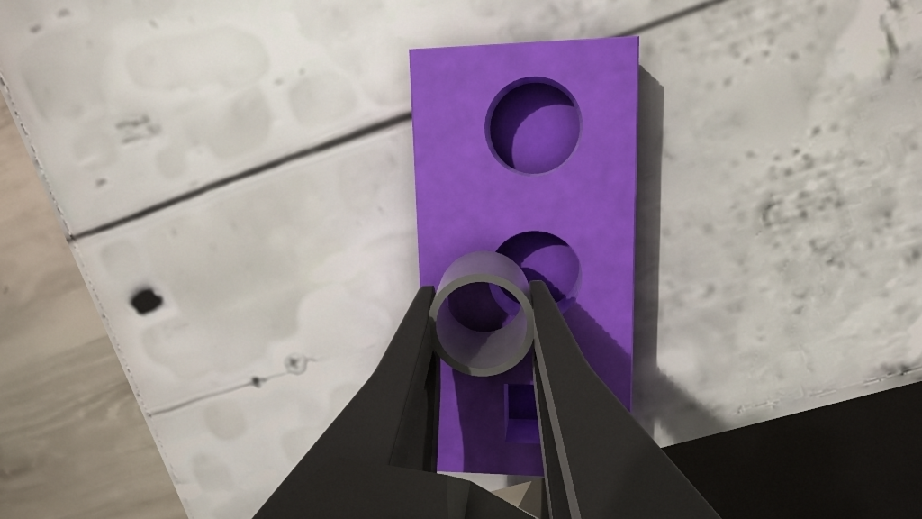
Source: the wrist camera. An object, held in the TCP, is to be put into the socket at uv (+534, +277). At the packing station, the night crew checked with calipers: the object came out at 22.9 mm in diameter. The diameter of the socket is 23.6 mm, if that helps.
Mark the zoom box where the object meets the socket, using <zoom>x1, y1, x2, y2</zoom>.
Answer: <zoom>360, 120, 640, 400</zoom>
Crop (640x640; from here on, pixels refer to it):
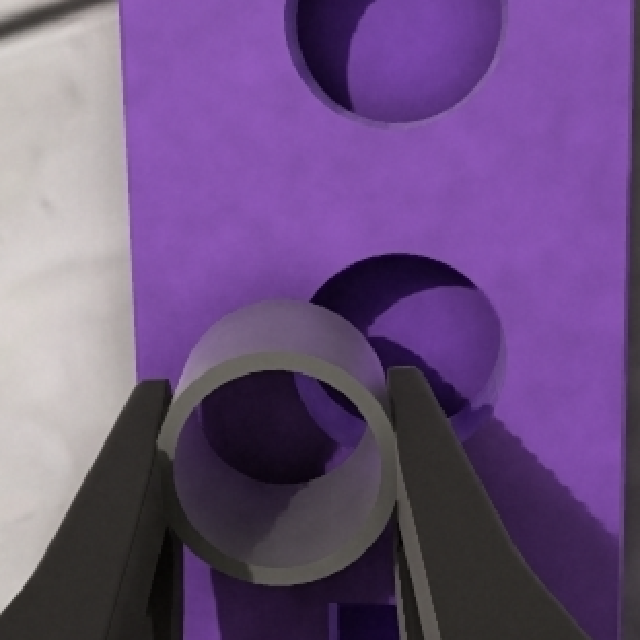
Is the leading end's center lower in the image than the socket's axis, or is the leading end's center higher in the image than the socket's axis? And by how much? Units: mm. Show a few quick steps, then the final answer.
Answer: Leading end at [283, 401], socket at [398, 359]
Gap along the axis ≈ 3.2 mm
Pushed straight in, it lands at [286, 394]
Its miss has a component of 38.4 px toward the bottom of the picture
Scale that way ≈ 8.72 px/mm
Offset = 38.4 / 8.72 = 4.4 mm
Final answer: Lower, 4.4 mm
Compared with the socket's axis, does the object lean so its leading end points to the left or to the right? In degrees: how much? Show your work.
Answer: Leading end at [283, 401]
20 mm back along its center line: [277, 457]
If it were straight, that would be at [261, 451]
The difference has a component of 16.5 px to the right
At about 10.34 px/mm, that's 16.5 / 10.34 = 1.6 mm
Its back end leans asin(1.6 / 20) = 5° that way, so its leading end points to the left
Final answer: Left, 5 degrees
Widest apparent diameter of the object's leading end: 208 px
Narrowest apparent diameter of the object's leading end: 199 px
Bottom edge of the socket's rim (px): [396, 462]
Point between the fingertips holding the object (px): [281, 409]
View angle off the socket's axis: 12 degrees
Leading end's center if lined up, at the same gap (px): [398, 365]
